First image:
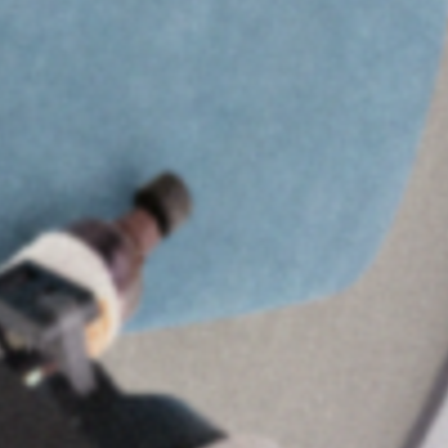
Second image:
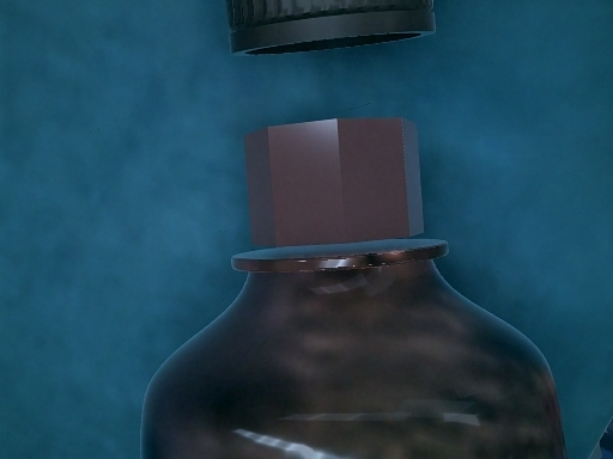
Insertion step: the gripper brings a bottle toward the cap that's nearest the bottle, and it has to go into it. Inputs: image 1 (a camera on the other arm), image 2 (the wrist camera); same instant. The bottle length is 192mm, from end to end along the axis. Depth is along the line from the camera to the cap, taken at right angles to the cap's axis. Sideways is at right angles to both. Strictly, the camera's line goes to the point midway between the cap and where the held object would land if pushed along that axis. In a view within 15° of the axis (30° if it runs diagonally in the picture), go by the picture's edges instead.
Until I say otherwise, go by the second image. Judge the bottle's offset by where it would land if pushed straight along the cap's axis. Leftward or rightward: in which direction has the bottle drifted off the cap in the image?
Leftward
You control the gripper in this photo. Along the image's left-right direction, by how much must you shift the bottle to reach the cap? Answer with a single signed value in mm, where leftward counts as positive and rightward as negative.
-2 mm
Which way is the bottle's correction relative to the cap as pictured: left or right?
Right
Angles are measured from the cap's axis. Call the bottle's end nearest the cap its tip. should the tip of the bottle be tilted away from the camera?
no
